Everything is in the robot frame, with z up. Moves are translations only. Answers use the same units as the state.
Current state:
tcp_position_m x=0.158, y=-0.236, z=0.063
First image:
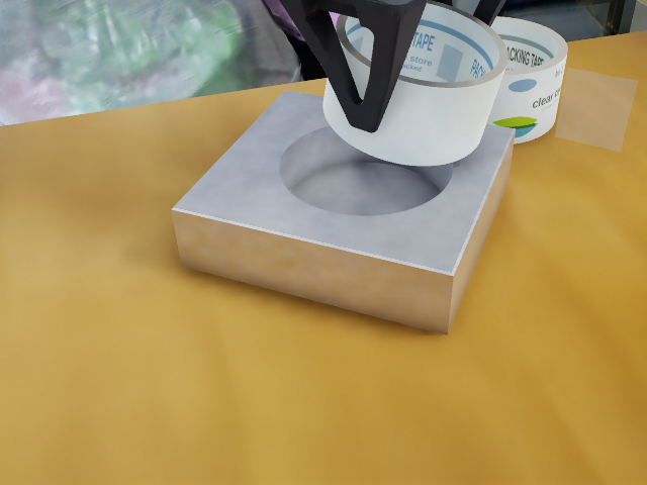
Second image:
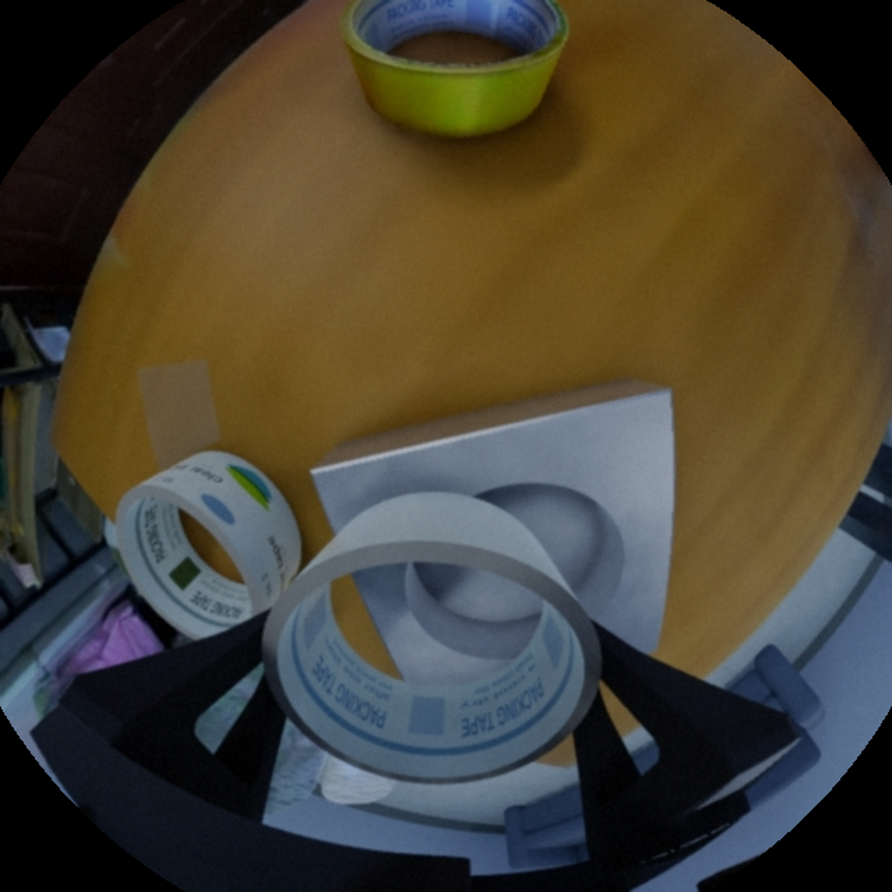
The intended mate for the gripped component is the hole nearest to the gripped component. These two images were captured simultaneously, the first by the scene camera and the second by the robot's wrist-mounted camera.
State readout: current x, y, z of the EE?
x=0.158, y=-0.236, z=0.063
